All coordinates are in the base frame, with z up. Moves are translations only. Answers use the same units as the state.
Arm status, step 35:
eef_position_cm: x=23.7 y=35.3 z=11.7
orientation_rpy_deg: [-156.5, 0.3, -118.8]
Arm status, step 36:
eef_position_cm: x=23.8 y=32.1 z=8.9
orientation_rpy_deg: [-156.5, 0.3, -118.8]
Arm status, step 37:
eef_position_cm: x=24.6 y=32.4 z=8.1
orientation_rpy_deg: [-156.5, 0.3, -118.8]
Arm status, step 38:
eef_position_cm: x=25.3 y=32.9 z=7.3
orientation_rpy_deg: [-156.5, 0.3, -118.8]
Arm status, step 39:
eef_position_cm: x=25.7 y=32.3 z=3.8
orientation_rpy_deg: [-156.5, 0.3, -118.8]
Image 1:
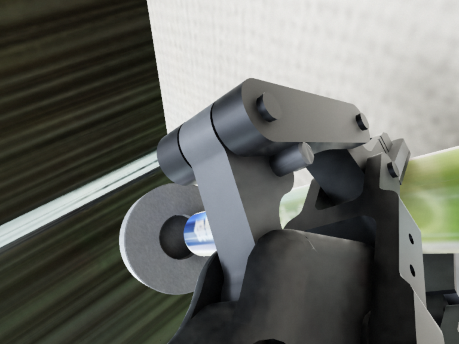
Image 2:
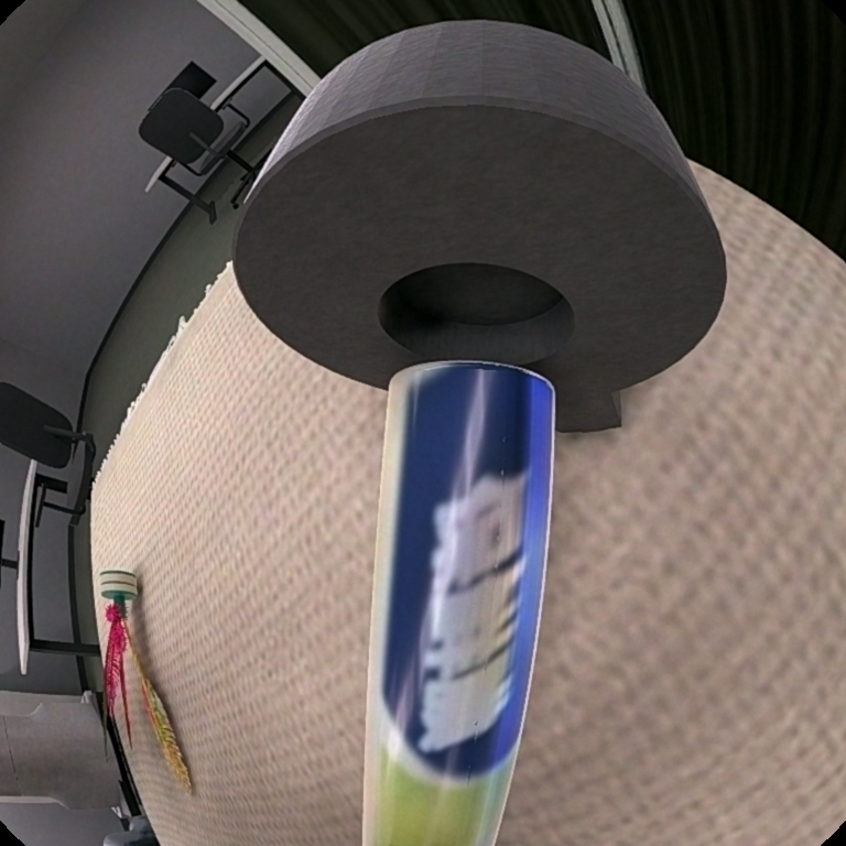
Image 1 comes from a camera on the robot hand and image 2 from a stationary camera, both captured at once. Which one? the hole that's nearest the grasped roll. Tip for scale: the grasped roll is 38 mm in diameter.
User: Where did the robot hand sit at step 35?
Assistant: x=23.7 y=35.3 z=11.7
